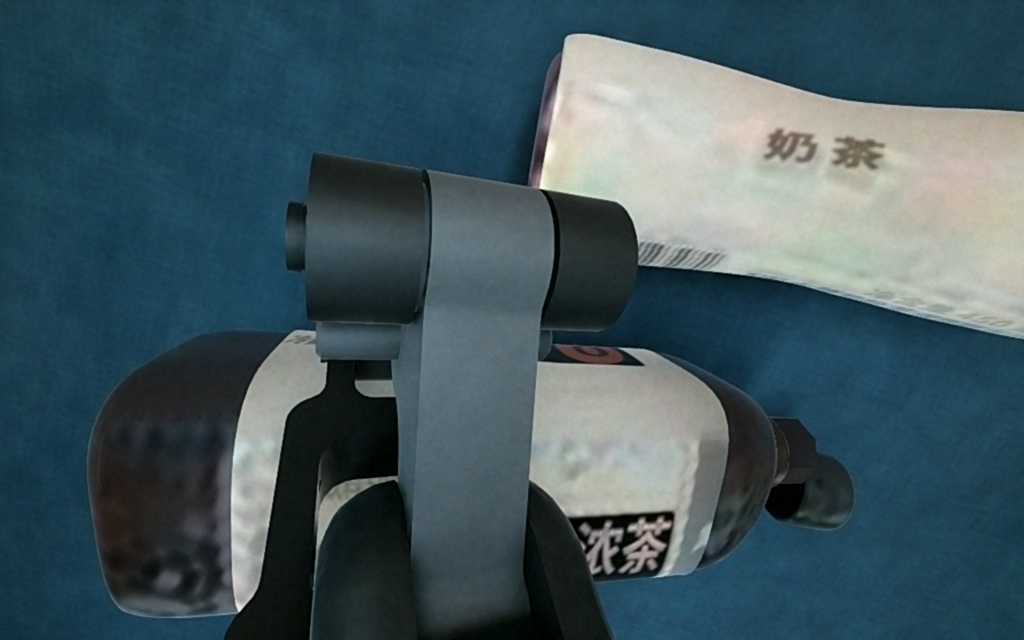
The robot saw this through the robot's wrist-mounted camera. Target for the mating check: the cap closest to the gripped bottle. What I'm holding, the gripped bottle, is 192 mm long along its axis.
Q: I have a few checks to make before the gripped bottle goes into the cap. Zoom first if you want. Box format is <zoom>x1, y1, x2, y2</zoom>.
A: <zoom>600, 230, 970, 600</zoom>
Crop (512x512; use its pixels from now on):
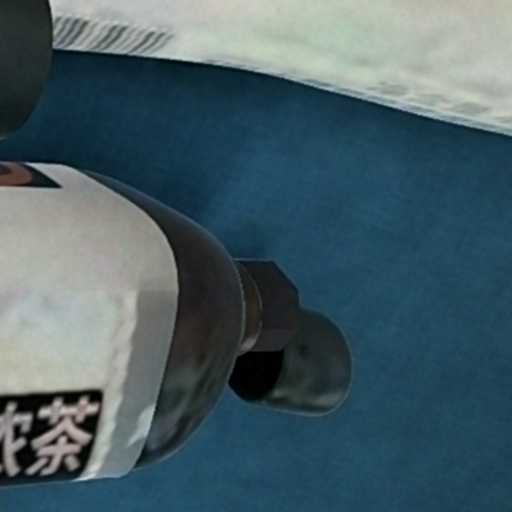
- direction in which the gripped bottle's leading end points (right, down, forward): [0.97, 0.06, 0.24]
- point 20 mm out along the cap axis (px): (176, 332)

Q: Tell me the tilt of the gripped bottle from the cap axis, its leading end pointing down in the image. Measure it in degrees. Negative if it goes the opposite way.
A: -10.6

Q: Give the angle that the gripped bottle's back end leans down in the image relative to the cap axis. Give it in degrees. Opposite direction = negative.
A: 10.6
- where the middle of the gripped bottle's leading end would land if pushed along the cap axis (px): (278, 306)

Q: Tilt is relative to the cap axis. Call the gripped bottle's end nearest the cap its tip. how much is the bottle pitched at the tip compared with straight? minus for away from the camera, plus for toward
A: -11.9°

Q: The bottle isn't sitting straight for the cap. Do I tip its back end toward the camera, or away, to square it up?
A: Away

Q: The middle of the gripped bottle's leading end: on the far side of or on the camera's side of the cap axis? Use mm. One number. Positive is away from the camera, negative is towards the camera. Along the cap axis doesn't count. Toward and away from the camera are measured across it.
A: -9.5

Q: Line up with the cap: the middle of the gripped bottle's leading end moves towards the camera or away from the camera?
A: away
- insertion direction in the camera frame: [0.98, 0.21, 0.00]
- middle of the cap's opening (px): (250, 348)
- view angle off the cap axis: 55.9 deg
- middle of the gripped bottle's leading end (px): (261, 302)

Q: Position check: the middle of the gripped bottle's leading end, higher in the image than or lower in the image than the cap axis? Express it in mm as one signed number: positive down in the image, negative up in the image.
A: -12.0

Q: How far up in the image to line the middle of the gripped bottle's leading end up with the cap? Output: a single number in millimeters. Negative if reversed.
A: -12.0
